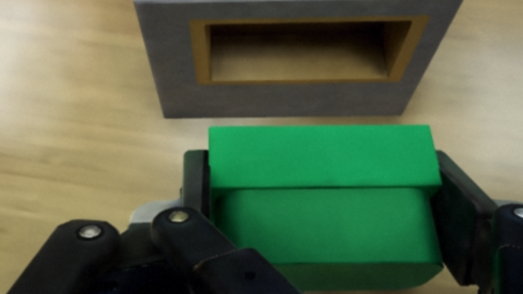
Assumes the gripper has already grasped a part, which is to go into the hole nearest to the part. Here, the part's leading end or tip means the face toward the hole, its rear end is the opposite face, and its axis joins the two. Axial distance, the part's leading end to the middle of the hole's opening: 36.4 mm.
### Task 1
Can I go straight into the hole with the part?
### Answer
Not yet. Swing the part's rear end 2° away from the viewer, pivoting on its leading end. Twist it 3° anticlockwise, as seen from its rear end. Then push it straight in.

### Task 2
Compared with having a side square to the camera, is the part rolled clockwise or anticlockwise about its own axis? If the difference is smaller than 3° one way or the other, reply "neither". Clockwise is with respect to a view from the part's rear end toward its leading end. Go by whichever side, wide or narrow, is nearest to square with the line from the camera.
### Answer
clockwise

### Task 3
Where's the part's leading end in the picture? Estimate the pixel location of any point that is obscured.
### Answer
(311, 150)

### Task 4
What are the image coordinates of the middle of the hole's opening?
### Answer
(302, 53)

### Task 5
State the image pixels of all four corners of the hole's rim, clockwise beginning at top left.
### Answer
(204, 24), (413, 20), (388, 78), (209, 81)

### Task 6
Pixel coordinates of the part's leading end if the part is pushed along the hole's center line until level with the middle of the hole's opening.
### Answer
(303, 53)
